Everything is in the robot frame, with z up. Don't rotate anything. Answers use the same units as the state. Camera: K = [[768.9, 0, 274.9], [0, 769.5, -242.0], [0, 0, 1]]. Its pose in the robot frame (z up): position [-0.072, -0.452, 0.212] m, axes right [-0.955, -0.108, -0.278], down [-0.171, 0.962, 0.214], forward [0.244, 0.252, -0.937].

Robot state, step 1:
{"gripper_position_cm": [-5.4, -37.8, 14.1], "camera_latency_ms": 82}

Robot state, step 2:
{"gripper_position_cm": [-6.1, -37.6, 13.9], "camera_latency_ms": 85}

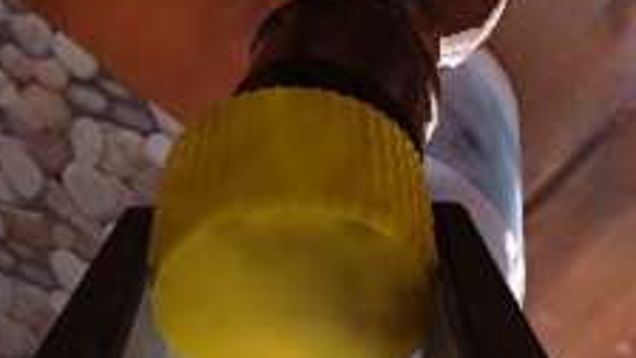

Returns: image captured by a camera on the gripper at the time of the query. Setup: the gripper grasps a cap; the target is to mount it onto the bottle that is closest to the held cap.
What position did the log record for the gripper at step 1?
[-5.4, -37.8, 14.1]
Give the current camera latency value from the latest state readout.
85 ms
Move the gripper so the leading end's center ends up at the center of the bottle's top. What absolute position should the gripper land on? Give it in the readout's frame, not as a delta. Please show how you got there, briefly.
Now at [-6.1, -37.6, 13.9]
Move by [-0.2, -0.2, -0.5]
x: -6.1 - 0.2 = -6.3
y: -37.6 - 0.2 = -37.8
z: 13.9 - 0.5 = 13.4
Final answer: [-6.3, -37.8, 13.4]
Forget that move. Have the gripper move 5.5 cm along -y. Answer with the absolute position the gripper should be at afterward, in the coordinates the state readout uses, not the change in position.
[-6.1, -43.1, 13.9]
